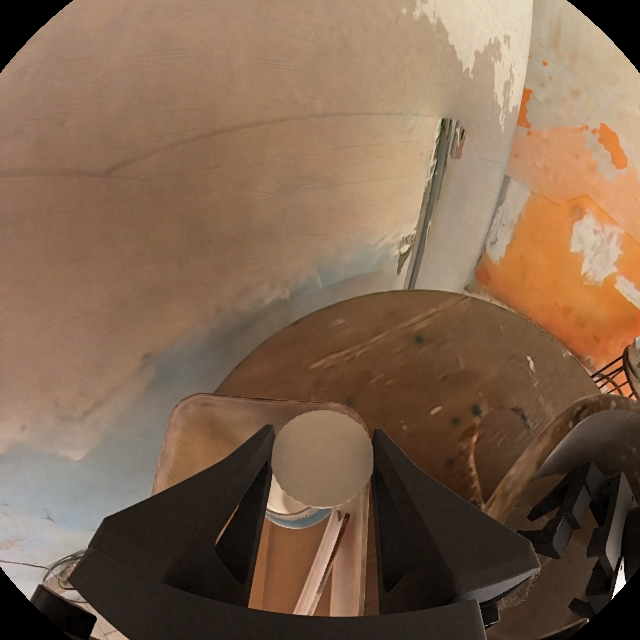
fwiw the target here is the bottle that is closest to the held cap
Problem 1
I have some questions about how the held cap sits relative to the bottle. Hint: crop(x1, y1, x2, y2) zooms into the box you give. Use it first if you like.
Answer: crop(170, 330, 410, 570)
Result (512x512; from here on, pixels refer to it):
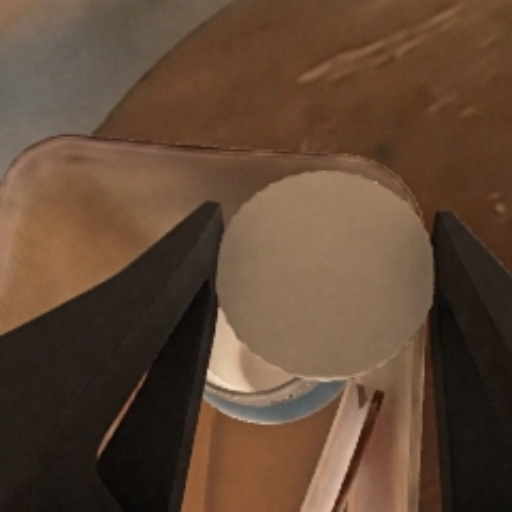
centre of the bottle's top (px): [246, 317]
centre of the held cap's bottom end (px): [325, 284]
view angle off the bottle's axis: 11°
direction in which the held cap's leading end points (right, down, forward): [0.01, 0.65, 0.76]
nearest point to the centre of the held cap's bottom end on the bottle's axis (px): [245, 316]
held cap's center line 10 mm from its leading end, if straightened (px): [324, 274]
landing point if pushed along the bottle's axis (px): [325, 285]
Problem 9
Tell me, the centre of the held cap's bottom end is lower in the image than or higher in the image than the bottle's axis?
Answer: higher
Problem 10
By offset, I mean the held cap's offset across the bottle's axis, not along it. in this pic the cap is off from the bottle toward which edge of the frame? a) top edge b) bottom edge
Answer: a
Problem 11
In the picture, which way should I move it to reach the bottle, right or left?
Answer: left
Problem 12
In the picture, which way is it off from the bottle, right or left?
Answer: right
